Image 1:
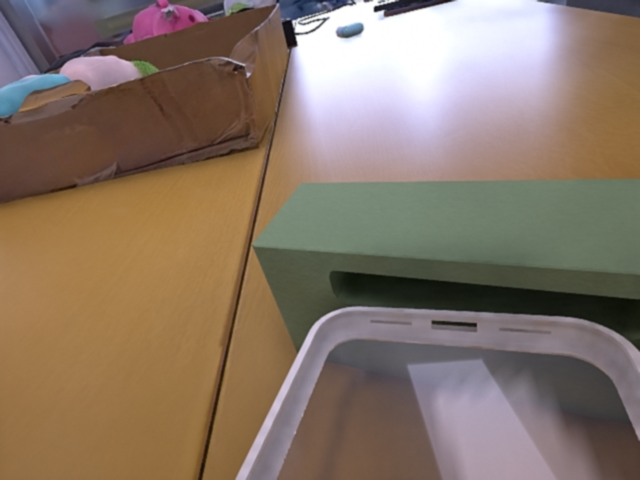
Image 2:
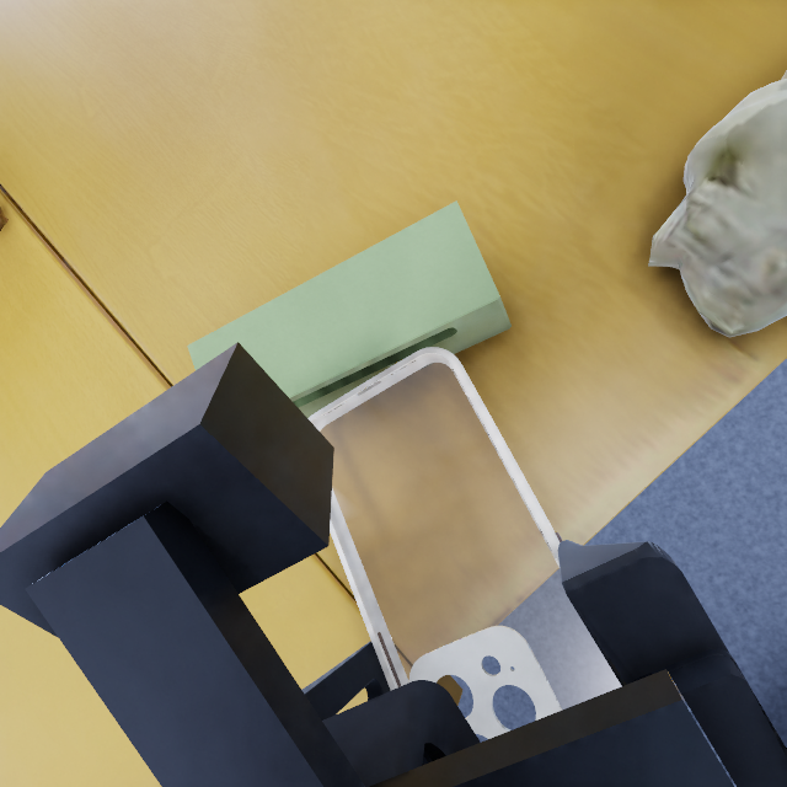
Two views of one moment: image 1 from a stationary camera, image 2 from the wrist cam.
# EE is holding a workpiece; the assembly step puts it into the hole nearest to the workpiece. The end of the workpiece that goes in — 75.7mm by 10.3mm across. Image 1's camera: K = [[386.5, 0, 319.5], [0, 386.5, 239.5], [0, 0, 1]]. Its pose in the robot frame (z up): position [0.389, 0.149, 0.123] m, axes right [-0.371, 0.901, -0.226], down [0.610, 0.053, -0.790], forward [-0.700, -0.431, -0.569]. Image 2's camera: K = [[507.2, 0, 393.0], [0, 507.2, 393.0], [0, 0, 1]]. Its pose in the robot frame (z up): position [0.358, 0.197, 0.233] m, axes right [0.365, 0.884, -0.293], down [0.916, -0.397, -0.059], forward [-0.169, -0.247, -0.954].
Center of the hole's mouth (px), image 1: (466, 301)
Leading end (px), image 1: (453, 321)
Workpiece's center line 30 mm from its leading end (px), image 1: (451, 414)
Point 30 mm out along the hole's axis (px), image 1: (451, 403)
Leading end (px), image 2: (366, 384)
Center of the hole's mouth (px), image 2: (366, 371)
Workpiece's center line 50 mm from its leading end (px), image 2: (417, 495)
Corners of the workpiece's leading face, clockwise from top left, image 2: (301, 418), (426, 342), (433, 348), (312, 421)
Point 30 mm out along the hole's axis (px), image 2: (393, 441)
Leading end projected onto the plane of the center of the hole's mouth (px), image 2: (363, 375)
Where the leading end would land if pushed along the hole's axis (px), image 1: (455, 310)
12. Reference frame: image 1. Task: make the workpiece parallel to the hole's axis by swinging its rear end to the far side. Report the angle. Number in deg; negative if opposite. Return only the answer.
+11
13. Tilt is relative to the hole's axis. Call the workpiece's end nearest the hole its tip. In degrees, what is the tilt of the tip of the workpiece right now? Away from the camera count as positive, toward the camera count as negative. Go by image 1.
+11°
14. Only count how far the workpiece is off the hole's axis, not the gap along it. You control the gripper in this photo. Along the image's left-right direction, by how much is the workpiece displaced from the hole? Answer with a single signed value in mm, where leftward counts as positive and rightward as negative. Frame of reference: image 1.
+2 mm
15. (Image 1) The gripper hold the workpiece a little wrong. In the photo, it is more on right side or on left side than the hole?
Left side
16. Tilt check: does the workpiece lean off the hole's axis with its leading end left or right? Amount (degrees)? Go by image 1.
Left, 5 degrees
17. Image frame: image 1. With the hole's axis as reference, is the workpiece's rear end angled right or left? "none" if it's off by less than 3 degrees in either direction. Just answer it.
Right
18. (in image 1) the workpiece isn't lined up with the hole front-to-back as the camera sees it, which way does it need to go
forward, toward the camera
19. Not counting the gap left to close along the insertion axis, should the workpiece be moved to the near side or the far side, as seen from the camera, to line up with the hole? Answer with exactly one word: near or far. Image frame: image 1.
near
